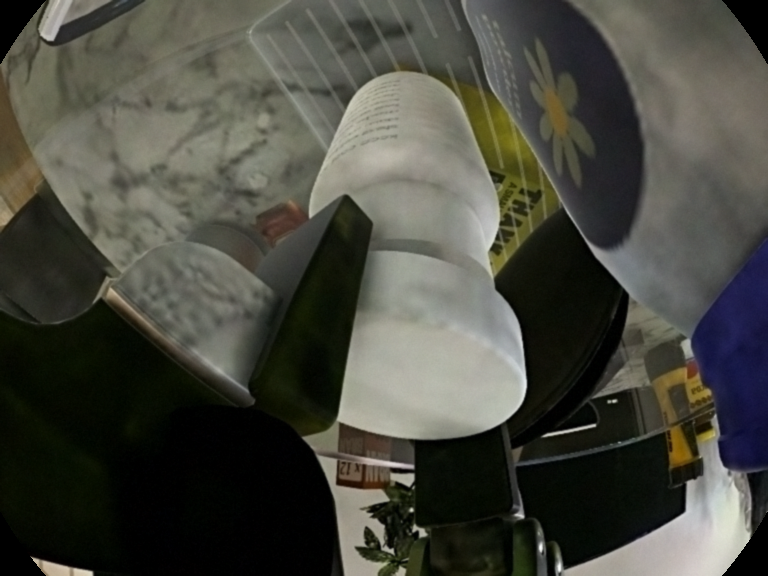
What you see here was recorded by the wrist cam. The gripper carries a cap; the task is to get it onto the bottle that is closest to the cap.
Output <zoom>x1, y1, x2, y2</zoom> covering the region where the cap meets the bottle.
<zoom>240, 140, 570, 470</zoom>
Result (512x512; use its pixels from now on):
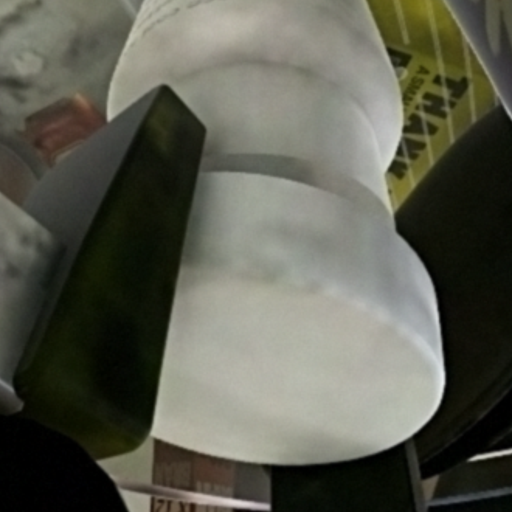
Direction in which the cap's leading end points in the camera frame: [0.20, -0.69, 0.70]

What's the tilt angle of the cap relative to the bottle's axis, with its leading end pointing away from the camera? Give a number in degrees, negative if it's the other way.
10

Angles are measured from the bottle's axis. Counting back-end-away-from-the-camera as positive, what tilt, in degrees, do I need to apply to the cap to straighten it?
10 degrees
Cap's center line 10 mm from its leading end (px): (234, 388)
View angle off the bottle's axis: 58°
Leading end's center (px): (248, 319)

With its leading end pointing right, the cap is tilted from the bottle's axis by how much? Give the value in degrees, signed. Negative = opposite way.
8

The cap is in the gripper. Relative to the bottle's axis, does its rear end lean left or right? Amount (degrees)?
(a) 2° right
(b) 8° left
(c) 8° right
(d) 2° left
b
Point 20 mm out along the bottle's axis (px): (248, 391)
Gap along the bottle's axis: 11.0 mm
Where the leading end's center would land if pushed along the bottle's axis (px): (251, 247)

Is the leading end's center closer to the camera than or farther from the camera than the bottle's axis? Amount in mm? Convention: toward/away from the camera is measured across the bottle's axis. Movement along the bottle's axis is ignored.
Closer, 1.9 mm

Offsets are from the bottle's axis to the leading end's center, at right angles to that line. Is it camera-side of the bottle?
Yes.
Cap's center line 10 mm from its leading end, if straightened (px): (245, 395)
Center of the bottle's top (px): (253, 254)
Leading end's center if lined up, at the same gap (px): (250, 325)
